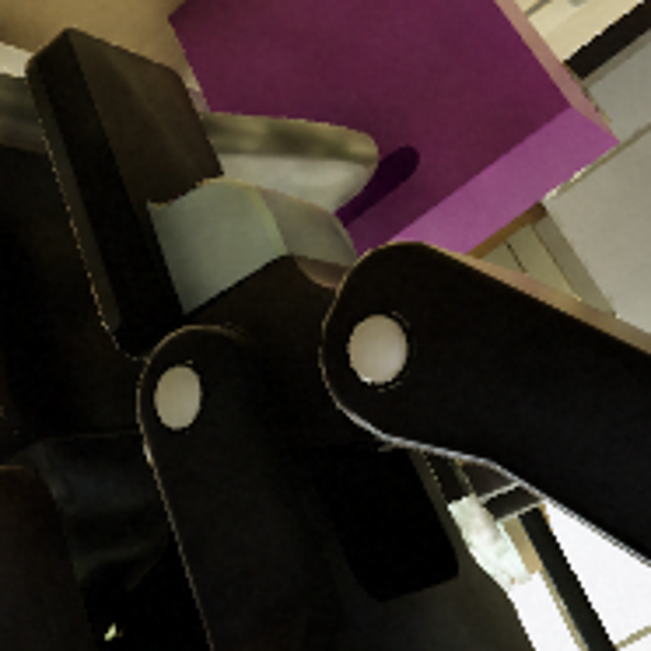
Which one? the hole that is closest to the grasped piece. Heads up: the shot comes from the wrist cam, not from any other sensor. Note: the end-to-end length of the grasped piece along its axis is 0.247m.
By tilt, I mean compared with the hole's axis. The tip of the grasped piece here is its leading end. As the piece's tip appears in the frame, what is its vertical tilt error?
Tip tilted up

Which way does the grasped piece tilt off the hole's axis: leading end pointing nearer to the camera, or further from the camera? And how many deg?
3 degrees further

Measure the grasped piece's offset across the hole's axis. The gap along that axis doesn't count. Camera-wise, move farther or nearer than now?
Nearer

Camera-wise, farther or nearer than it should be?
Farther
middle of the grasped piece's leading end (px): [347, 191]
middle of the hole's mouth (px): [361, 195]
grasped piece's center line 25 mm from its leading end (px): [273, 173]
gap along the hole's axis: 1.4 mm
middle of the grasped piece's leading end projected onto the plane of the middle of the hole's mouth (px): [351, 192]
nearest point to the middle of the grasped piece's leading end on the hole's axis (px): [357, 193]
